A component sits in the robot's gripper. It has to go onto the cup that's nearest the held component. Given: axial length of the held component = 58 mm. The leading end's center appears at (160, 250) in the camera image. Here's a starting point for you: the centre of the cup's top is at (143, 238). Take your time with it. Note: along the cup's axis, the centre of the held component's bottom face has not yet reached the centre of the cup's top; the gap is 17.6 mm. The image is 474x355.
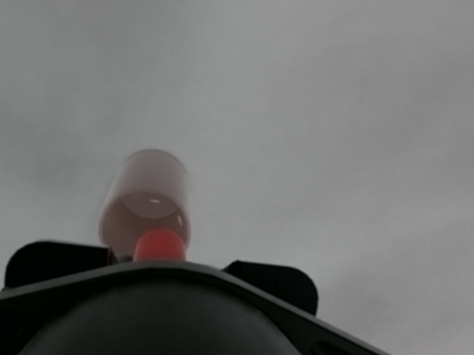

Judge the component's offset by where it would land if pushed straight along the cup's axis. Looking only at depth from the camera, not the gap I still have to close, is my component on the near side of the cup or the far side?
It's on the near side.
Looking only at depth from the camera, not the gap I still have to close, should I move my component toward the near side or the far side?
Toward the far side.
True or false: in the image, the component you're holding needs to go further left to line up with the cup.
True
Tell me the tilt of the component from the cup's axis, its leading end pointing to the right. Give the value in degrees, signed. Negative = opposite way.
0.0
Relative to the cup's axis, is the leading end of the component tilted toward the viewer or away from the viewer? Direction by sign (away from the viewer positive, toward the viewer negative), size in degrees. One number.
+1.1
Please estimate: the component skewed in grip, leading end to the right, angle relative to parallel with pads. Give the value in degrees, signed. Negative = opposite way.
+0.1
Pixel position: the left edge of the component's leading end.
(136, 247)
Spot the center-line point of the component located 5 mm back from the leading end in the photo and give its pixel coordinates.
(160, 255)
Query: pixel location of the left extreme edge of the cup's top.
(99, 233)
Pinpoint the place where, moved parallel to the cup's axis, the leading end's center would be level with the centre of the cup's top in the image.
(161, 235)
